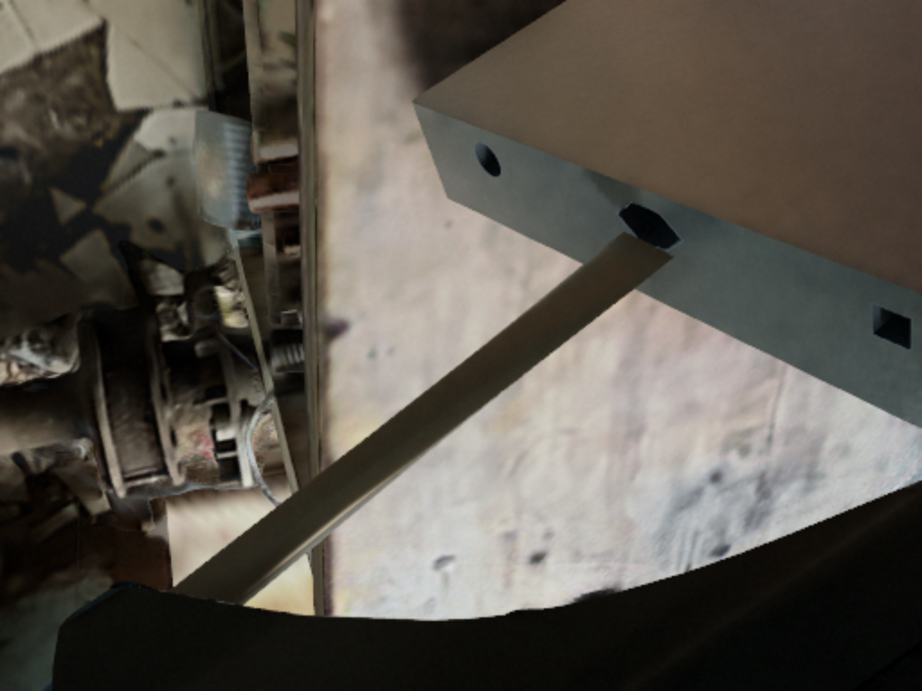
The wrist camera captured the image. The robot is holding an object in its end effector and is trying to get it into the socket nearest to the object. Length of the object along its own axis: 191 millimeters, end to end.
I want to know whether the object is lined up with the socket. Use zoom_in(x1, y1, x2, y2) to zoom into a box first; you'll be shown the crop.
zoom_in(410, 130, 730, 450)
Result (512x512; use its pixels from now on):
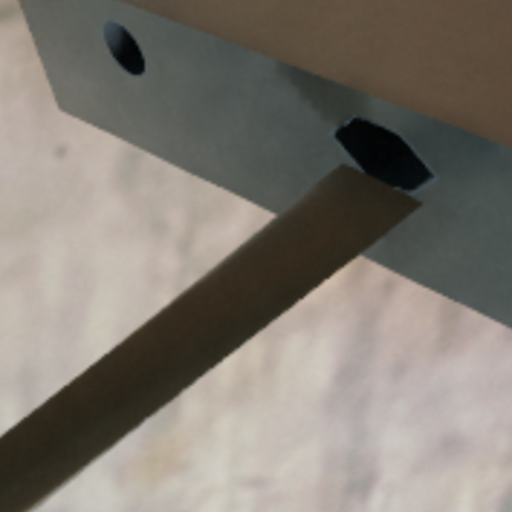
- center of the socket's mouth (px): (381, 154)
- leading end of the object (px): (381, 182)
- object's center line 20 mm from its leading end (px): (248, 289)
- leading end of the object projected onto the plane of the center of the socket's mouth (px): (396, 171)
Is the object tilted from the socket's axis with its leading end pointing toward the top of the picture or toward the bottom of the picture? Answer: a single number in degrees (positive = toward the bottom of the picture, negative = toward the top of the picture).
-1
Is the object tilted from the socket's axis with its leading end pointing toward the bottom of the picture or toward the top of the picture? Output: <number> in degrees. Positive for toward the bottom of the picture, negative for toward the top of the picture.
-1
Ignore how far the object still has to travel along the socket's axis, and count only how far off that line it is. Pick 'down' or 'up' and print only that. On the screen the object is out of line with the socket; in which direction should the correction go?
up
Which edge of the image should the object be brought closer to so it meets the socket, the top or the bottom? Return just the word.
top
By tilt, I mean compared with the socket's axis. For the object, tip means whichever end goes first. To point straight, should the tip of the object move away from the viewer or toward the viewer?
away
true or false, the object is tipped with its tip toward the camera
true
